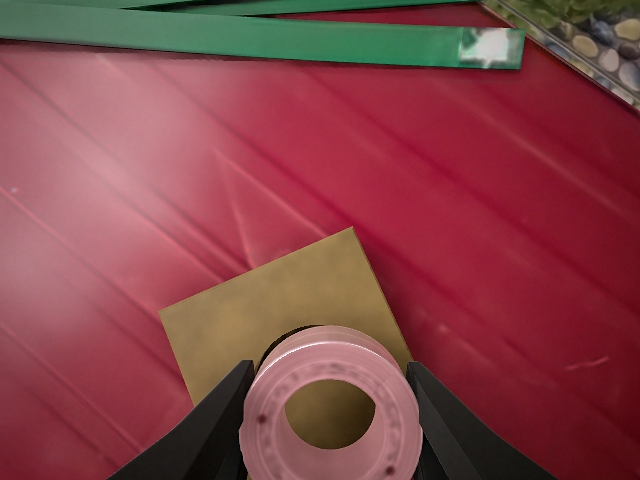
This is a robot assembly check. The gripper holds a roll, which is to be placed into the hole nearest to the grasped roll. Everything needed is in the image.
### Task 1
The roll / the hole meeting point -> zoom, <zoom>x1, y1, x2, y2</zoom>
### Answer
<zoom>160, 150, 490, 480</zoom>
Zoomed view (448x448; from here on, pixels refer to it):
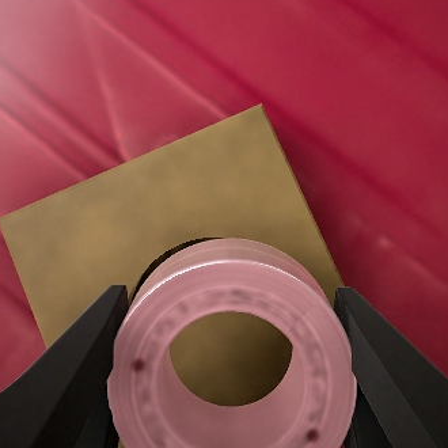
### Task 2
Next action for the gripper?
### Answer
Tilt the roll's tail end 8 deg up in the image, pivoting on its leading end. Shift the roll 3.1 mm left and 2.2 mm down in the image. Then push it straight in.
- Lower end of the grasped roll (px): (230, 343)
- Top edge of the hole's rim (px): (215, 237)
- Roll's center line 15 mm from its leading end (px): (231, 380)
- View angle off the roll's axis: 22 deg
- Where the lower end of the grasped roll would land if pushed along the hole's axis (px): (228, 323)
